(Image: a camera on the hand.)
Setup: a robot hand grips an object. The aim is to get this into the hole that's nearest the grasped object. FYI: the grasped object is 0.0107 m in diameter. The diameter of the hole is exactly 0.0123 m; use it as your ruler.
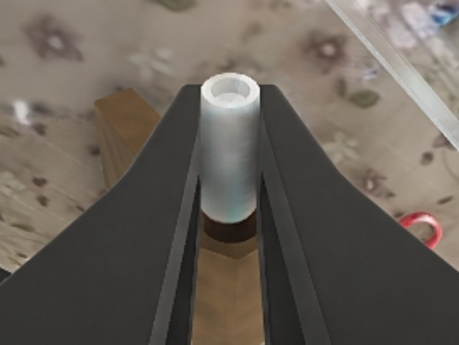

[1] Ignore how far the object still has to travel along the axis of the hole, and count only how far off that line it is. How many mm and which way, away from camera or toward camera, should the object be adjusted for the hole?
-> 2.0 mm away from the camera.
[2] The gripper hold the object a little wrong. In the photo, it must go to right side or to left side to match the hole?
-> Right side
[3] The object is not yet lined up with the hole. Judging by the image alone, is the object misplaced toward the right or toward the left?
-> Toward the left
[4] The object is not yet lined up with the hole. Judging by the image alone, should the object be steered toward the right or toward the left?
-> Toward the right
